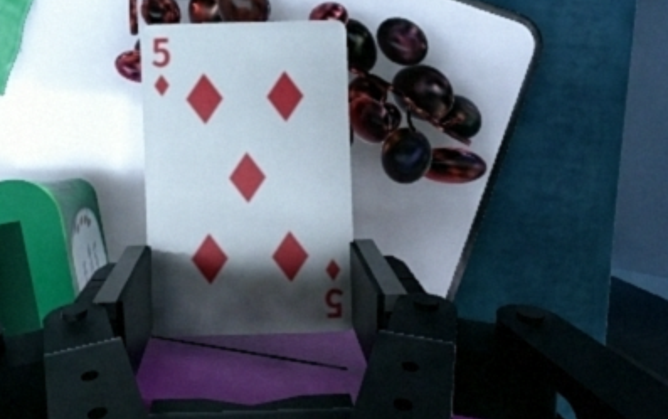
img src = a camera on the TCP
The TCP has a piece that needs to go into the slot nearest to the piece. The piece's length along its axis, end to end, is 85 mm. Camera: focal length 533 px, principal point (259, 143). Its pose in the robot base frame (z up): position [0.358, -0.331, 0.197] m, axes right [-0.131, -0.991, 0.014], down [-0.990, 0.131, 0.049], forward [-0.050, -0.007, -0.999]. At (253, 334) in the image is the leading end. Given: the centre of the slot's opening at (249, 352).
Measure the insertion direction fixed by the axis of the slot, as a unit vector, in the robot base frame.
[-0.96, 0.30, 0.00]
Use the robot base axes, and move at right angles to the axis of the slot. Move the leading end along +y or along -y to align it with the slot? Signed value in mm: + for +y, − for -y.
-0.3
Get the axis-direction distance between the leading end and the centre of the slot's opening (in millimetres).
8.2 mm
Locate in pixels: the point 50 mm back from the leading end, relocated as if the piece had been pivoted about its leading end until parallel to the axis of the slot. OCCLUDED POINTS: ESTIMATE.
(284, 153)
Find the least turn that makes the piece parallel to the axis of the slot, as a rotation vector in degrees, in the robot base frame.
[-1, -3, -11]
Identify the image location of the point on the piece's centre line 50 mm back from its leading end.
(247, 150)
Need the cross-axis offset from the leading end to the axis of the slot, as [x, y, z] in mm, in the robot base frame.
[-0.1, -0.3, -6.8]
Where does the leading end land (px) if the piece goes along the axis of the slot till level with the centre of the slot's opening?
(248, 363)
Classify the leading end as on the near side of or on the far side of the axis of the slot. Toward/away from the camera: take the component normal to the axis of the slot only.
Near side
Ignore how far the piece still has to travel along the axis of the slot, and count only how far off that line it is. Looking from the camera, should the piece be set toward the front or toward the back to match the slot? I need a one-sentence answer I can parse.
It should be set toward the back.
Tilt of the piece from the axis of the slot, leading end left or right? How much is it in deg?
Right, 12°
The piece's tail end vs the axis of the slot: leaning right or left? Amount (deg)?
Left, 12°
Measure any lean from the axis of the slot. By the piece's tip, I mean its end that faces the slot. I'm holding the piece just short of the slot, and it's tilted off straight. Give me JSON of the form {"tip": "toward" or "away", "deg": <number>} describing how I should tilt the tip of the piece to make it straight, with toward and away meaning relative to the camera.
{"tip": "away", "deg": 2}
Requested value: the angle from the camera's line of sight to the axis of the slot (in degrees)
66°
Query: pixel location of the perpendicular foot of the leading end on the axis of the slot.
(254, 324)
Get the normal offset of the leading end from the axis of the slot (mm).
6.8 mm
